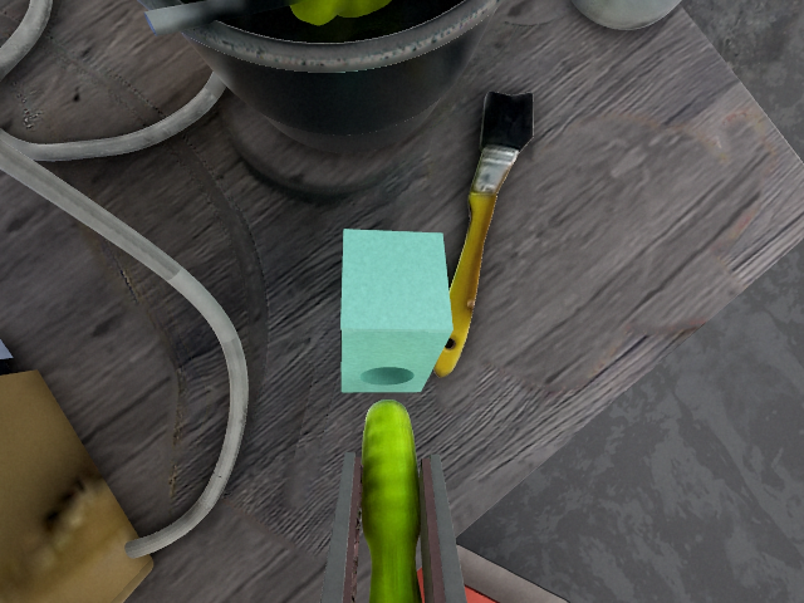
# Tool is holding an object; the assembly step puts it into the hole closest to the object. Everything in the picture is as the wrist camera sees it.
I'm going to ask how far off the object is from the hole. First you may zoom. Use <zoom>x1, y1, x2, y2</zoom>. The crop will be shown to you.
<zoom>230, 330, 500, 600</zoom>
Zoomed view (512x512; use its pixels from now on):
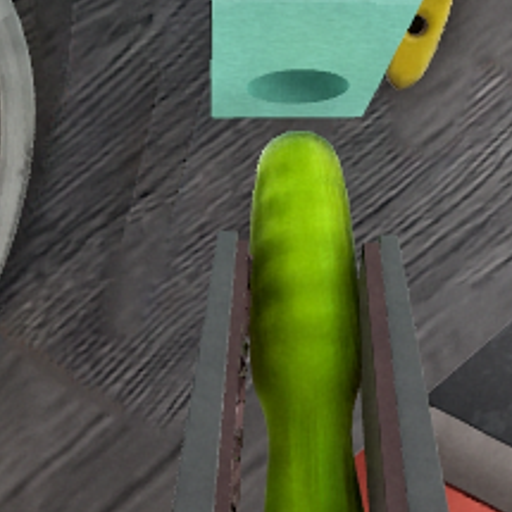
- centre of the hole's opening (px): (297, 87)
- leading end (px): (297, 141)
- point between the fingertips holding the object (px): (305, 274)
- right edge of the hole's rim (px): (349, 85)
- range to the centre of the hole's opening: 18.4 cm
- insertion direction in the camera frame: [-0.04, -0.88, 0.48]
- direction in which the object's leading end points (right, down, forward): [-0.06, -0.72, 0.69]
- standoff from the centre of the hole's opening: 11.2 mm
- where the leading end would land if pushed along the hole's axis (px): (296, 92)

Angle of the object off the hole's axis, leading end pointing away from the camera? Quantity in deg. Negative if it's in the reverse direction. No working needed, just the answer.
15

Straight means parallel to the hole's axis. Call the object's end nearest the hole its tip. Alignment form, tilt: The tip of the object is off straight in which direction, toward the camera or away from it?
The tip is off straight by 15° away from the camera.

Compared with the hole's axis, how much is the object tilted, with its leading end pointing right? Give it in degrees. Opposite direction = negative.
-1

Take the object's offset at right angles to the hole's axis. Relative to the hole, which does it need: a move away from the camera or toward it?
toward

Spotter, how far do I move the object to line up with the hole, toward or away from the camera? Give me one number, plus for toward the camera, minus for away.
+3.0 mm
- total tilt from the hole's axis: 15 deg
